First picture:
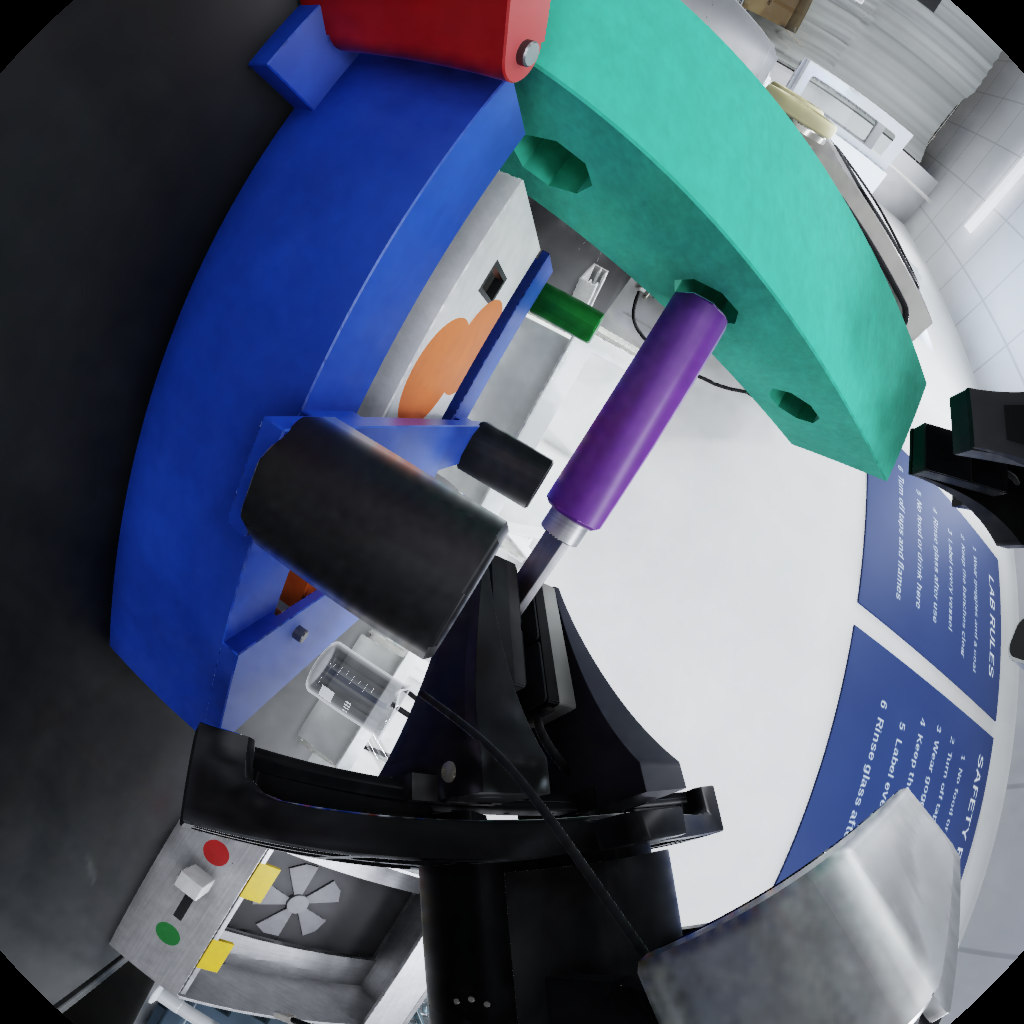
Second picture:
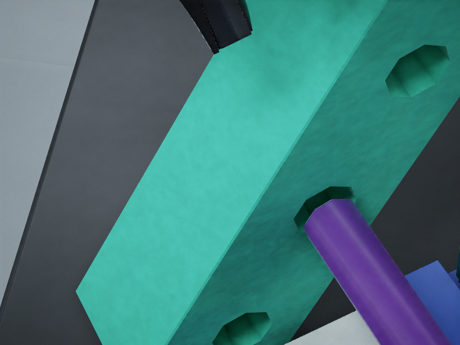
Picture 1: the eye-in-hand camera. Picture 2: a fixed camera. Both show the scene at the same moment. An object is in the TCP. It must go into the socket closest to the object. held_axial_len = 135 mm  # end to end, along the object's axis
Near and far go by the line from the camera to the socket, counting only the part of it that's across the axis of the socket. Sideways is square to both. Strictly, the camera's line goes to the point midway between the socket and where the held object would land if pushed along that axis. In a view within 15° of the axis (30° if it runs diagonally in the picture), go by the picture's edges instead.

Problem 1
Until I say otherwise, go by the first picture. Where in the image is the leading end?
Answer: (702, 307)
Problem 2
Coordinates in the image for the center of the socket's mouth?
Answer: (705, 301)
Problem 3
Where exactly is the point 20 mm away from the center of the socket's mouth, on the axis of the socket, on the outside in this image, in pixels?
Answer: (676, 353)
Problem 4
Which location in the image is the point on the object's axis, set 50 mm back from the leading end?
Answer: (618, 443)
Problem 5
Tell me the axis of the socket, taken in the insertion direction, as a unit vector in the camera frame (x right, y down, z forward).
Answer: [0.50, -0.85, -0.16]
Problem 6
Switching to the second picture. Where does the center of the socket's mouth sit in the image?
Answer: (325, 209)
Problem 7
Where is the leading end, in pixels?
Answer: (327, 215)
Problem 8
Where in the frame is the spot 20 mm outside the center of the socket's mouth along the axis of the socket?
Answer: (353, 254)
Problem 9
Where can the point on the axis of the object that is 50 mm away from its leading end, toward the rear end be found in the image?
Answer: (405, 330)
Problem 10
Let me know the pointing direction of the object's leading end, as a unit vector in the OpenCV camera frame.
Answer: [-0.46, -0.71, 0.54]
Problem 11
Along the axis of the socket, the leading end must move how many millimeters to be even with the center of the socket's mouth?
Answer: 2.4 mm
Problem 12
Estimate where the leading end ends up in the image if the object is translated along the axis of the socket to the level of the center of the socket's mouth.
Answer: (324, 209)
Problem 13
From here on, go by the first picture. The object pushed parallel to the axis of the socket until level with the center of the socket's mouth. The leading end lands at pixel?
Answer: (706, 301)
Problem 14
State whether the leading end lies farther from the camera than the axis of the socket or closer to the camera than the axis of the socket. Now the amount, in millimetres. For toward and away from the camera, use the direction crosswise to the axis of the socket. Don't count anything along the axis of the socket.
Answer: closer, 0.4 mm
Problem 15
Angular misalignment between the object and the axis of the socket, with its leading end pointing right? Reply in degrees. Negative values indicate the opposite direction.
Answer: 2
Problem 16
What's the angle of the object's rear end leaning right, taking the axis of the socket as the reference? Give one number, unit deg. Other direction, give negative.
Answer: -2
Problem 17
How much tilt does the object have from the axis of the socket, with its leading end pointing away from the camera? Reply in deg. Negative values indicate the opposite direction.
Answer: -2
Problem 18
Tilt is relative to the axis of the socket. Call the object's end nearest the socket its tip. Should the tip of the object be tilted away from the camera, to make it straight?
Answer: Yes
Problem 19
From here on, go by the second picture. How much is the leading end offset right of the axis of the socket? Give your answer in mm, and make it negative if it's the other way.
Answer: -0.3
